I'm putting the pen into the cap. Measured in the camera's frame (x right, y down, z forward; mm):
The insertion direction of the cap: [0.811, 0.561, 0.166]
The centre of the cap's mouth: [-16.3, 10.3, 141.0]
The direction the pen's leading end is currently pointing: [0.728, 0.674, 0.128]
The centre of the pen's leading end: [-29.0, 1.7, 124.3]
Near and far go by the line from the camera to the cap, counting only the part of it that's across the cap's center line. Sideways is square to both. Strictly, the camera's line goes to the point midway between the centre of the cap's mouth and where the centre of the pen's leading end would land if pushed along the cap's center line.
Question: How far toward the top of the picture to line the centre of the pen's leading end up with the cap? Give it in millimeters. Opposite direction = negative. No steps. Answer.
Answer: 1.9

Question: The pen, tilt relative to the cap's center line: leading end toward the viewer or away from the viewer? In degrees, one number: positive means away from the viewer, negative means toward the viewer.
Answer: -1.1

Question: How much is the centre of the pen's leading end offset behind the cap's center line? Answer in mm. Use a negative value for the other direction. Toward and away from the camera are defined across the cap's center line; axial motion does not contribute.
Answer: -13.8

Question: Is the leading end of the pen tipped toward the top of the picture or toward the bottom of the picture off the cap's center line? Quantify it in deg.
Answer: Down, 8.2°
